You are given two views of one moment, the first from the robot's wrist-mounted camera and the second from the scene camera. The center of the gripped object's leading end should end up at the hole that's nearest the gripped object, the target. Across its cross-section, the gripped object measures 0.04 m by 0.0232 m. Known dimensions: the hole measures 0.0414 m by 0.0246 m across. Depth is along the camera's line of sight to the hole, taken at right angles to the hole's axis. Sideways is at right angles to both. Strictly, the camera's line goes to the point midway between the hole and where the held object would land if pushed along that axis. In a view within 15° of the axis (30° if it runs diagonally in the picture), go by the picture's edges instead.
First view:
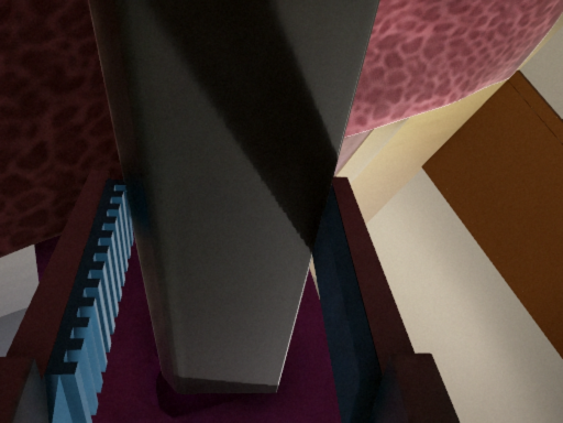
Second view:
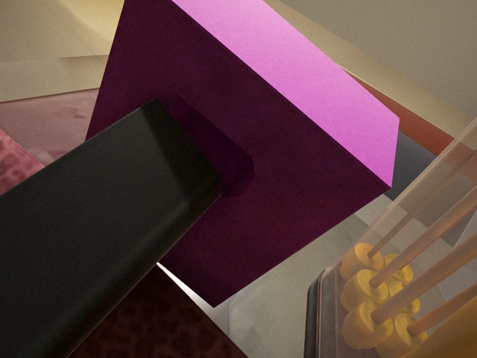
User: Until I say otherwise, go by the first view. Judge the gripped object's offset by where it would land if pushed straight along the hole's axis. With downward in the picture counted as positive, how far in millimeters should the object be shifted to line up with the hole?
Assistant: +2.5 mm
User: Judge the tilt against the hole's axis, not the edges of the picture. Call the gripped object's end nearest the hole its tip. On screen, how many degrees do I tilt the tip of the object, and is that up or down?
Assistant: 13°, up
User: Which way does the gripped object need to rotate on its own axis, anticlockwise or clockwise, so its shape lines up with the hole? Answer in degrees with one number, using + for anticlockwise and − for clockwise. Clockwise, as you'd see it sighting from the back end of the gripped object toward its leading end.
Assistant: 15
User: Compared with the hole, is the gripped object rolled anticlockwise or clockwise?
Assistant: Clockwise
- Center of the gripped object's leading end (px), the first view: (219, 361)
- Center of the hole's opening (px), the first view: (204, 372)
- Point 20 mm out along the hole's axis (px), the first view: (203, 363)
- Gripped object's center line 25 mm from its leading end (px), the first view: (220, 330)
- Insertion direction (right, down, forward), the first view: [-0.11, 0.41, 0.90]
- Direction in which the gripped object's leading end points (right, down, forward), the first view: [-0.10, 0.61, 0.79]
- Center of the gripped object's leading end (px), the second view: (181, 155)
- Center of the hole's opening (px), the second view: (206, 152)
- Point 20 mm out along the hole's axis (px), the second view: (177, 180)
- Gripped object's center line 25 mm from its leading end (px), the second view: (129, 198)
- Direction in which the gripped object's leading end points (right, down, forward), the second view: [0.56, -0.59, 0.58]
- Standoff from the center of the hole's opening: 8.9 mm
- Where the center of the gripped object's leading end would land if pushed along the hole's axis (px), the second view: (194, 144)
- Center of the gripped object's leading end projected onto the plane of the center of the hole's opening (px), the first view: (219, 365)
